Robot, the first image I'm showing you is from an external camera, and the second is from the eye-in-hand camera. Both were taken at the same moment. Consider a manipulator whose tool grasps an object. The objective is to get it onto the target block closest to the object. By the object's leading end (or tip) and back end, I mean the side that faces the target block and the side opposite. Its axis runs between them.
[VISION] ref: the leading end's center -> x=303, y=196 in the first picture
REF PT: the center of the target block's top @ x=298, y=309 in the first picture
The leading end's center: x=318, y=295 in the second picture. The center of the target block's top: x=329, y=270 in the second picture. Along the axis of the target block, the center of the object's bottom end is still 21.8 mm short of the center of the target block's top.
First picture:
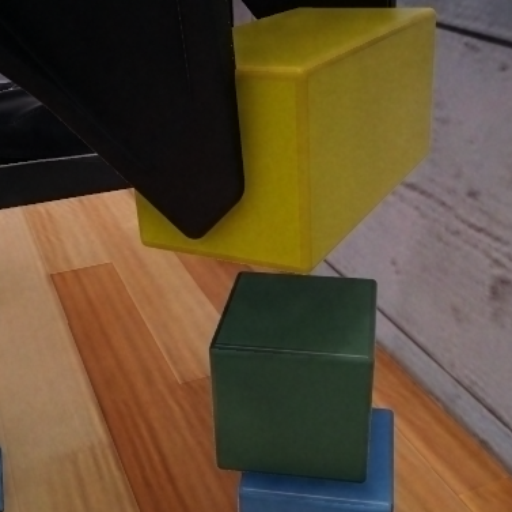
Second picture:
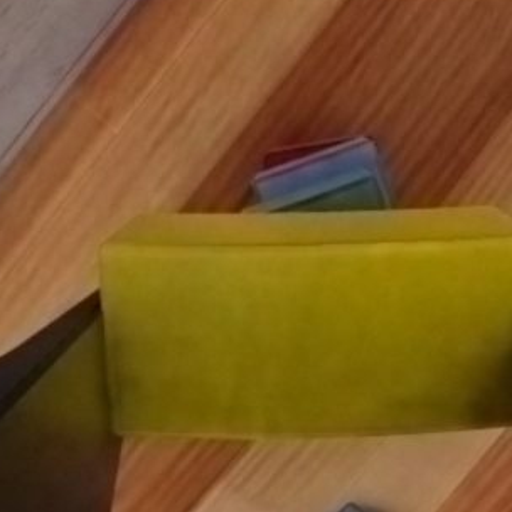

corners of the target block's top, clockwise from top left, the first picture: x=237, y=268, x=377, y=277, x=374, y=358, x=207, y=346
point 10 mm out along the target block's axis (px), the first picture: x=299, y=262
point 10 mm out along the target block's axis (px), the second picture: x=331, y=279
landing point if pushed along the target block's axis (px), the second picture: x=315, y=273
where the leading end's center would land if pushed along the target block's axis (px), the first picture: x=302, y=302

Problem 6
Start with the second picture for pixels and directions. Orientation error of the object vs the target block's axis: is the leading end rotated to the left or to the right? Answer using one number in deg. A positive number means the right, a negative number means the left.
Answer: 1

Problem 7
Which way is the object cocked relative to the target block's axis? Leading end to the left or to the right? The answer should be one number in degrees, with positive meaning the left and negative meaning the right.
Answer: -1

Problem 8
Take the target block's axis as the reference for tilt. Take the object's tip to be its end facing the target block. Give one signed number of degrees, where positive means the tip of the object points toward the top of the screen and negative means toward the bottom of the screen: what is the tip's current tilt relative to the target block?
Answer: 3

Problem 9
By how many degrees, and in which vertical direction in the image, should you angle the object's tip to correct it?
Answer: 3° down

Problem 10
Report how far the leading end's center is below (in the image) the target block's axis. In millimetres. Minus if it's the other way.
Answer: 0.5

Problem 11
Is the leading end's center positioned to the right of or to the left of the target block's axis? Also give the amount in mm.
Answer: 2.7 mm left

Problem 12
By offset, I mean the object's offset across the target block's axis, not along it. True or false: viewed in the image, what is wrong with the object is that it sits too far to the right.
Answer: False

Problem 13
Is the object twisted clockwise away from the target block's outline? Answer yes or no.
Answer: Yes

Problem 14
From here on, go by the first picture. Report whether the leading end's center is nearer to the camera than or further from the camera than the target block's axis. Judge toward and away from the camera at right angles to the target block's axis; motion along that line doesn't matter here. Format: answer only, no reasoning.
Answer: further

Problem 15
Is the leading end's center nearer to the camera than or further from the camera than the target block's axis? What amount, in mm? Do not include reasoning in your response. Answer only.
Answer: 2.6 mm further
